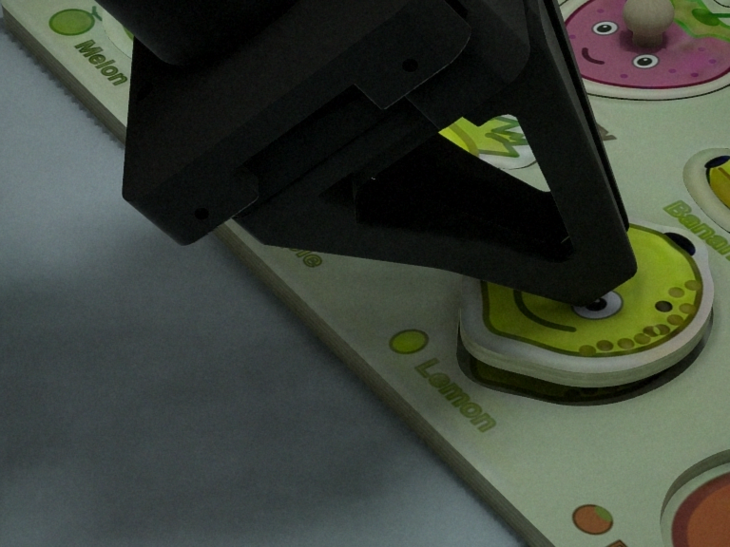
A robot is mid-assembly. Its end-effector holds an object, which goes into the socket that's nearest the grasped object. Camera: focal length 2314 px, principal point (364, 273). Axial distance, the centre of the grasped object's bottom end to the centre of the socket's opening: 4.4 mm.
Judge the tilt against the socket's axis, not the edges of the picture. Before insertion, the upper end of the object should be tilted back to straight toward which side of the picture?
Left
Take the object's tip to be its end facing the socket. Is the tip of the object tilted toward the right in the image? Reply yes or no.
no
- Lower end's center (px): (585, 301)
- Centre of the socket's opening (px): (584, 318)
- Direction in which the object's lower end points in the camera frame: [-0.02, 0.77, 0.64]
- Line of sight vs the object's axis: 50°
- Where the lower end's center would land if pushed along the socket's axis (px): (584, 318)
